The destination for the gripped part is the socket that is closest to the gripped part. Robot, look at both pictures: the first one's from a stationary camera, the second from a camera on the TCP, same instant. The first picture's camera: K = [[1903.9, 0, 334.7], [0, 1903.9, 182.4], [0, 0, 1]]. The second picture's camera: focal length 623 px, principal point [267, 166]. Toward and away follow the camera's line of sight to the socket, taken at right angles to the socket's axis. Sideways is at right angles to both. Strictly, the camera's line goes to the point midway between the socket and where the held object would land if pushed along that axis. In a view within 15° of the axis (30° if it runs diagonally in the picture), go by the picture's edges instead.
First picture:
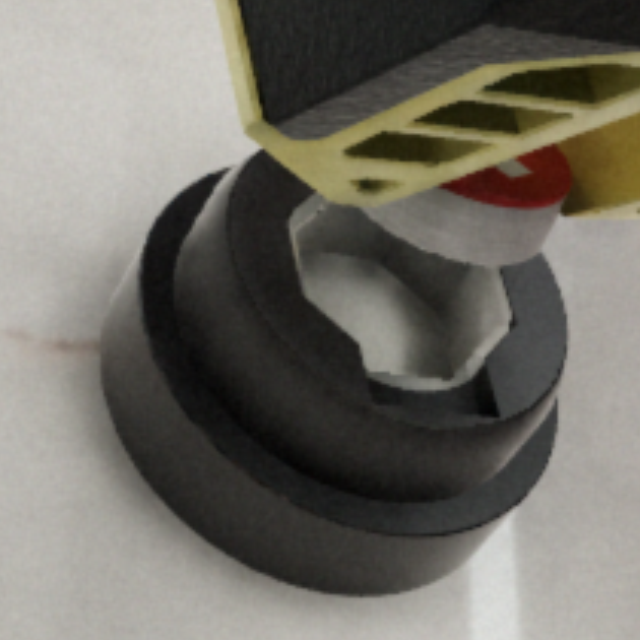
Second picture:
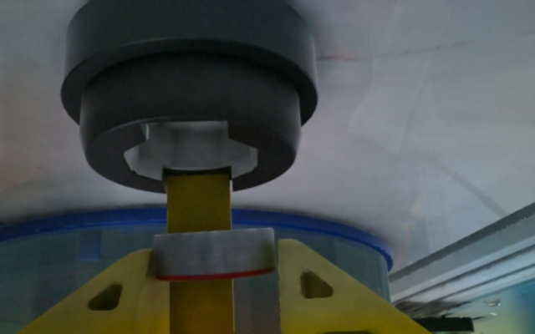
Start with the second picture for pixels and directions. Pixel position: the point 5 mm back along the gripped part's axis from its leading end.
[215, 258]
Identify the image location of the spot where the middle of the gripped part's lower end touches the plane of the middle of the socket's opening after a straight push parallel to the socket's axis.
[212, 152]
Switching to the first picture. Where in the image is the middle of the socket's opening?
[406, 283]
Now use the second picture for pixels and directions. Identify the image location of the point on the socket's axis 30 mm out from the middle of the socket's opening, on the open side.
[191, 313]
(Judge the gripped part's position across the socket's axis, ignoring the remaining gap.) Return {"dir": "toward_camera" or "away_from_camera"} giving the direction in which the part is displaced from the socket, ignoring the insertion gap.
{"dir": "toward_camera"}
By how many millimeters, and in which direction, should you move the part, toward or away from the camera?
2.8 mm away from the camera
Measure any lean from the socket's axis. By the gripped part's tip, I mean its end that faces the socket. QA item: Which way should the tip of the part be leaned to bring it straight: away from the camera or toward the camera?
The tip should be leaned 16° away from the camera.
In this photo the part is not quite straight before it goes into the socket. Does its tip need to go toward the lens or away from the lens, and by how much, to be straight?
Away from the lens, 16°
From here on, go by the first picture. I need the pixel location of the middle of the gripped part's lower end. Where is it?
[442, 203]
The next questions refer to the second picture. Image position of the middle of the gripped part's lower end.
[213, 231]
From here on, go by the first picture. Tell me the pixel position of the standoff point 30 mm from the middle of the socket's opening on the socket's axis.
[540, 97]
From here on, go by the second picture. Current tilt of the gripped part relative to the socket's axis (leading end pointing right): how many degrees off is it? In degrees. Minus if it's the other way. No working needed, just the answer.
-3
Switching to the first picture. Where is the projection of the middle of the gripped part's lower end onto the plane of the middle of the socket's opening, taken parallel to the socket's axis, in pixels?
[375, 296]
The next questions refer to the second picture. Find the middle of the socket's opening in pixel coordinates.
[191, 158]
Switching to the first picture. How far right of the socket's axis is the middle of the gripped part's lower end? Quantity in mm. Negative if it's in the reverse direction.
-1.8
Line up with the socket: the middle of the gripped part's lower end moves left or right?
Right
